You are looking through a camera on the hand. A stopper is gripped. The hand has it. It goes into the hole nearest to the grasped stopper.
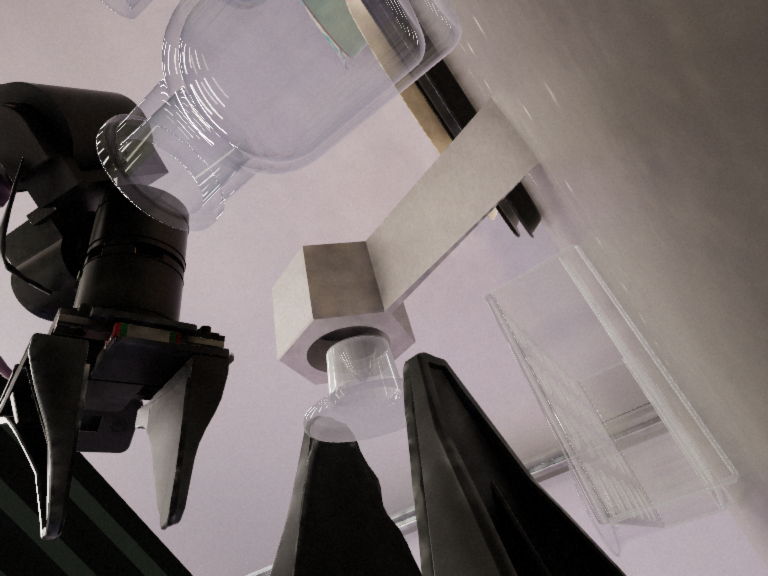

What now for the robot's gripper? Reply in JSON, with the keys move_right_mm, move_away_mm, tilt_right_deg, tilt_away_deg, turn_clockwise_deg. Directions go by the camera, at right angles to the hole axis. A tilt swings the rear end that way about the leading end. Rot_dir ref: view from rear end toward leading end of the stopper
{"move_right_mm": -2.7, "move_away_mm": 4.2, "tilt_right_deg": 0, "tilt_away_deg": -5, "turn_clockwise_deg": 0}
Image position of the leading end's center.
[357, 350]
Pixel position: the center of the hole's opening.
[349, 351]
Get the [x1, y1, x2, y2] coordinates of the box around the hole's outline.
[306, 326, 390, 373]
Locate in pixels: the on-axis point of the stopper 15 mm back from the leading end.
[367, 395]
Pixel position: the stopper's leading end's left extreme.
[326, 357]
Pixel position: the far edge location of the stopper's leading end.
[360, 364]
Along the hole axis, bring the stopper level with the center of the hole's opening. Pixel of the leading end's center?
[355, 342]
